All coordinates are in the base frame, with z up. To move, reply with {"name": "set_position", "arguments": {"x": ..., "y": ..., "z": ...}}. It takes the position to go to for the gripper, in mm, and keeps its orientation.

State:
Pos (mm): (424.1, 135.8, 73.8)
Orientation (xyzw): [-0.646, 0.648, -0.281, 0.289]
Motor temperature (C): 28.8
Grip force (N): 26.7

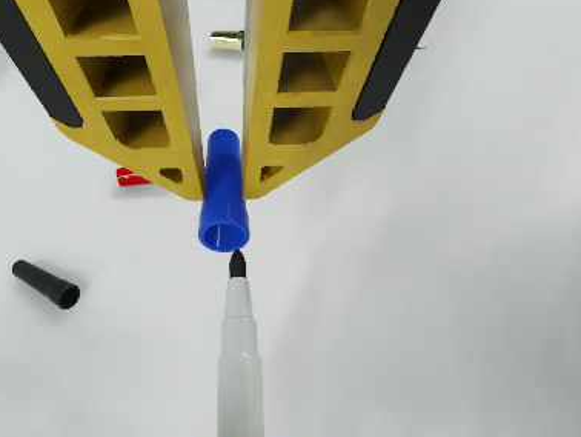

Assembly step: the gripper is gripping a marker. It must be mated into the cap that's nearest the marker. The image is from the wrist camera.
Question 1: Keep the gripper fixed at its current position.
{"name": "set_position", "arguments": {"x": 424.1, "y": 135.8, "z": 73.8}}
